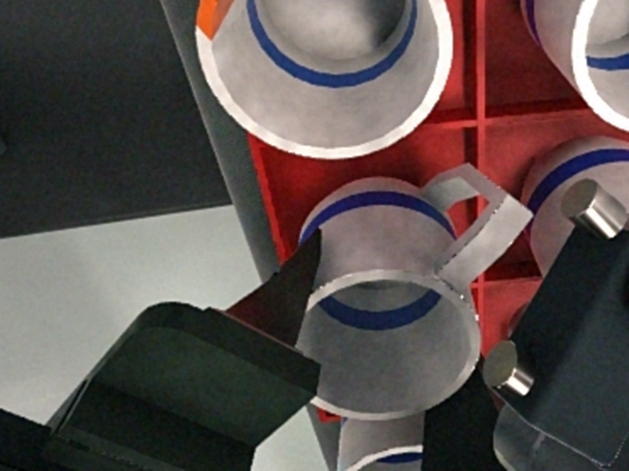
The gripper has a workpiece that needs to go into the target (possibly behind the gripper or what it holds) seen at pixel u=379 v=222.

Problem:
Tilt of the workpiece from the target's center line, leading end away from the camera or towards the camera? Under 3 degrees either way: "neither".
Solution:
Away

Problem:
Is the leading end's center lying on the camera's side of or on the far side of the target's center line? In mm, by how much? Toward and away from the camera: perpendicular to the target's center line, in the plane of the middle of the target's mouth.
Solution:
1 mm to the far side

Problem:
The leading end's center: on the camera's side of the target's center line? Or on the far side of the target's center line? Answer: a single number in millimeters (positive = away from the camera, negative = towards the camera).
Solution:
1
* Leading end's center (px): (378, 233)
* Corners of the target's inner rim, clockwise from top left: (258, 147), (477, 125), (478, 283), (297, 304)
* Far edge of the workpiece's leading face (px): (381, 285)
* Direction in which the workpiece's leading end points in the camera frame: [-0.10, -0.43, 0.90]
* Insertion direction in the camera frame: [-0.11, -0.51, 0.85]
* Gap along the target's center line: 5 mm
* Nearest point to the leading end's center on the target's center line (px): (380, 231)
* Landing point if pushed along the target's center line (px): (378, 224)
